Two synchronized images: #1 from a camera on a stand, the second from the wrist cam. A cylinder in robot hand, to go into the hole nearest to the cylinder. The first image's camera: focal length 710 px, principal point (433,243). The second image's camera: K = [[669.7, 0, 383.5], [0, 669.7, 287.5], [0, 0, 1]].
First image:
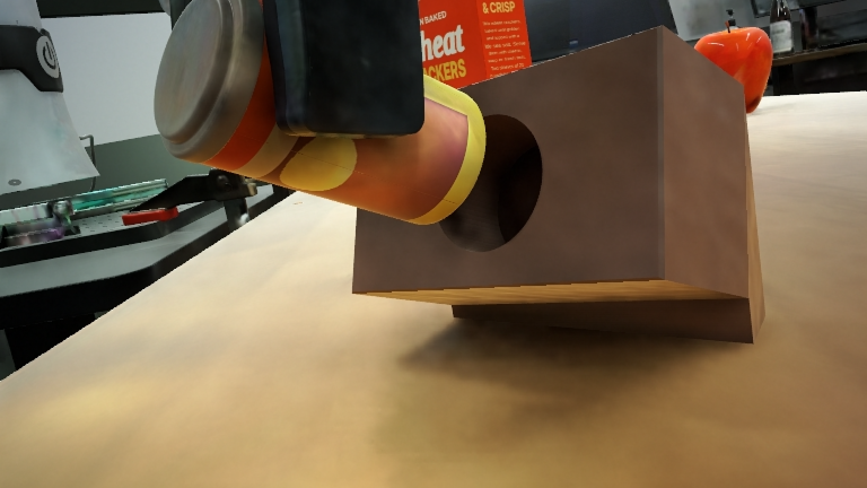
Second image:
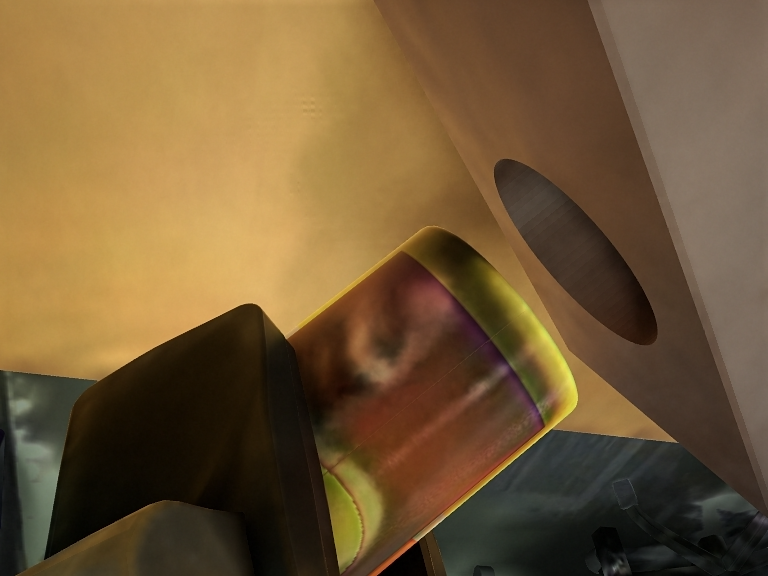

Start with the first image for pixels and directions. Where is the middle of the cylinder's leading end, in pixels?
(437,158)
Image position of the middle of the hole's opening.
(484,183)
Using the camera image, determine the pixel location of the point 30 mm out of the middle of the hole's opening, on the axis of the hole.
(371,148)
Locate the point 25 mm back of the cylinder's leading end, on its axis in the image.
(330,118)
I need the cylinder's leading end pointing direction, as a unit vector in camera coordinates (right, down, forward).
[0.73, 0.19, 0.65]
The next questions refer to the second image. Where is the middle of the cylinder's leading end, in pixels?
(499,314)
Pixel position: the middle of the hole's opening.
(569,253)
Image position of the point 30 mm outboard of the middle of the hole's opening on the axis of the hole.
(376,408)
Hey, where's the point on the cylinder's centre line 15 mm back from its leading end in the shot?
(398,395)
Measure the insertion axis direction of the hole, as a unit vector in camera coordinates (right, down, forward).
[0.78, -0.62, 0.03]
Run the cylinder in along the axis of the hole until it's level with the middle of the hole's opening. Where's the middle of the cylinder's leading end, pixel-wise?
(578,251)
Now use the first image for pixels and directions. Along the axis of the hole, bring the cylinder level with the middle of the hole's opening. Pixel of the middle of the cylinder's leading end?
(477,171)
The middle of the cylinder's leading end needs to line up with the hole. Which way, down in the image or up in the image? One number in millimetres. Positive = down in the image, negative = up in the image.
2
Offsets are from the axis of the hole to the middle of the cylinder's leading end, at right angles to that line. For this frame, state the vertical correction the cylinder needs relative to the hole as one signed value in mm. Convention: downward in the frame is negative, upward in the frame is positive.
-2 mm
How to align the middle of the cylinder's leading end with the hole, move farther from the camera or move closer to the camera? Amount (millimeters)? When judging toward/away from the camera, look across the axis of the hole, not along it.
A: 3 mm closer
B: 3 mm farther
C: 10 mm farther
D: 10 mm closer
A
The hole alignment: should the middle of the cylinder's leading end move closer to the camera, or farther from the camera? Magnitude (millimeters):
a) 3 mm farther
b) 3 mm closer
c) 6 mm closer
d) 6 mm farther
b
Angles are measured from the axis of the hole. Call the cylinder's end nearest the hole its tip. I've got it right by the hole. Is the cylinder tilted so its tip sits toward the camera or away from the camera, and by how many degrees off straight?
Tip toward the camera, 4°
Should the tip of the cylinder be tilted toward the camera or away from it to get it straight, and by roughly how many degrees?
Away from the camera, 4°
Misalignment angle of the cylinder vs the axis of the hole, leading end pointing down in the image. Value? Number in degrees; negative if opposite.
2
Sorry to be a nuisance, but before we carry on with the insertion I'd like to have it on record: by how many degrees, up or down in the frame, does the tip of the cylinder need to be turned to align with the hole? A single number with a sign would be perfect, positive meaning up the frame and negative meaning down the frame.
+2°
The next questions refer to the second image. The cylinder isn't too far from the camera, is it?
No, it isn't.
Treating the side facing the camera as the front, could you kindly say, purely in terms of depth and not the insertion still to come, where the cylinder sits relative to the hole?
In front of it
